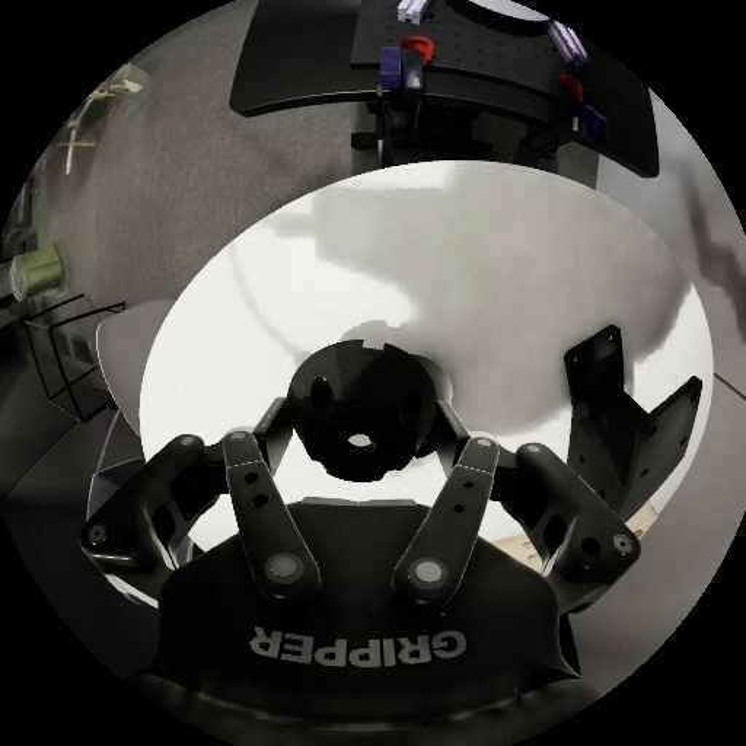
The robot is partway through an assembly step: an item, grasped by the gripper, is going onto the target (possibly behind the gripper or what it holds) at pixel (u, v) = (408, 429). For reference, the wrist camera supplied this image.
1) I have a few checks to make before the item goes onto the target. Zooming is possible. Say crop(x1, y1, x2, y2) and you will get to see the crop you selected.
crop(260, 280, 530, 550)
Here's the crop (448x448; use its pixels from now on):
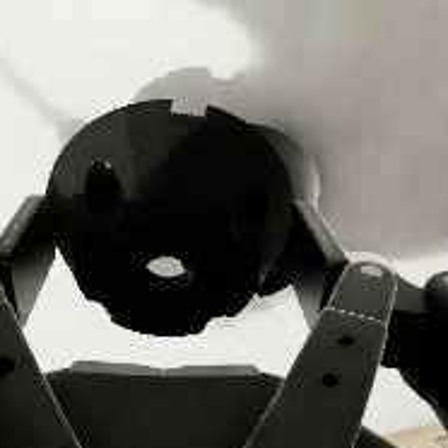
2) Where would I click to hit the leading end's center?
[169, 219]
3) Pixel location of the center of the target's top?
[247, 249]
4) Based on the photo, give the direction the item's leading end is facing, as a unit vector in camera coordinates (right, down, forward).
[-0.02, -0.45, 0.90]
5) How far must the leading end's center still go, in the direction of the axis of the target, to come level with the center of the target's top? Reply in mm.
15 mm
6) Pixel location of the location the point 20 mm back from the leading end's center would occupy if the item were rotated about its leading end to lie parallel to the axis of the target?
[160, 264]
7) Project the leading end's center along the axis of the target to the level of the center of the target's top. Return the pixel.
[174, 193]
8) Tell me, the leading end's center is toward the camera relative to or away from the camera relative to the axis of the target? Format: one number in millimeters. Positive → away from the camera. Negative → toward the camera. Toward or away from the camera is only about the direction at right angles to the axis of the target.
-21
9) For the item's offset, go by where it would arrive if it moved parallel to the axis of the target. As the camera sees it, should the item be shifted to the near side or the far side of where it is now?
the far side
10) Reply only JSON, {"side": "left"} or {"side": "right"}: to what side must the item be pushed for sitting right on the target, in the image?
{"side": "right"}
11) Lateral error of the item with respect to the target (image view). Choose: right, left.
Left
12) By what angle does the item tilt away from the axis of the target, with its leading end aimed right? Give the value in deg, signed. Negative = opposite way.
-5
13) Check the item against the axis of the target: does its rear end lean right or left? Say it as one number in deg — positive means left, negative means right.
-5
